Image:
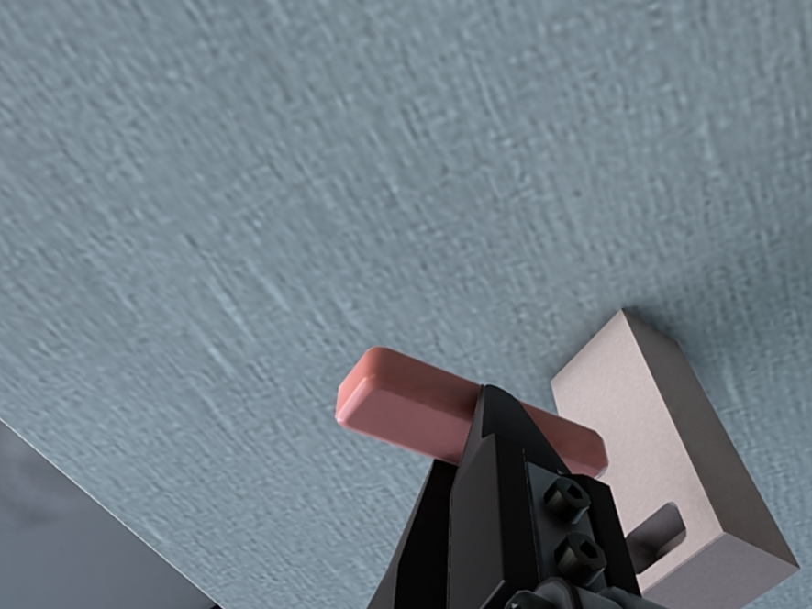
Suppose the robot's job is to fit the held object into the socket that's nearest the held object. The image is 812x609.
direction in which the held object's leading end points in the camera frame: [0.84, 0.39, 0.37]
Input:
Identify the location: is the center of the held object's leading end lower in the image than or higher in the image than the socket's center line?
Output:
higher
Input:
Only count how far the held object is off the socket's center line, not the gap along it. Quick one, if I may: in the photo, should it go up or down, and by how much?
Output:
Down, 7 mm
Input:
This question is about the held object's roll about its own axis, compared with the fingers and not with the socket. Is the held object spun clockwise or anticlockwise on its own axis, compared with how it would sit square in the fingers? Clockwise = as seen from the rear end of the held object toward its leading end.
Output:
clockwise
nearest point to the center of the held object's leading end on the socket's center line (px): x=555, y=492
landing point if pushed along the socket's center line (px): x=686, y=518
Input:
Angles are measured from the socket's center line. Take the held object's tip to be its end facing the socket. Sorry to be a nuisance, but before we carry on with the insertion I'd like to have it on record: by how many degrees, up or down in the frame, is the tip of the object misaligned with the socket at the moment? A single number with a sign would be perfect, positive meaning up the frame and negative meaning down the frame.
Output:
+5°
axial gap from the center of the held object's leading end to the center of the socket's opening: 31 mm
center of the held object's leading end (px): x=586, y=469
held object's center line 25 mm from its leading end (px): x=493, y=435
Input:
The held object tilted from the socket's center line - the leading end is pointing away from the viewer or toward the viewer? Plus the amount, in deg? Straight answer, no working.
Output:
away, 1 degree
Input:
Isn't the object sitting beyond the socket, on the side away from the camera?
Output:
No
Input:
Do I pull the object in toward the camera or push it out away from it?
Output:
Push it out away from the camera, 8 mm.
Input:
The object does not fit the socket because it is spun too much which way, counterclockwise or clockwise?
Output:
clockwise
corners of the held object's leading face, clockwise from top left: x=561, y=469, x=606, y=433, x=615, y=470, x=567, y=505
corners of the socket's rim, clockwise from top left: x=621, y=539, x=673, y=497, x=689, y=536, x=633, y=578
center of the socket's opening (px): x=653, y=538
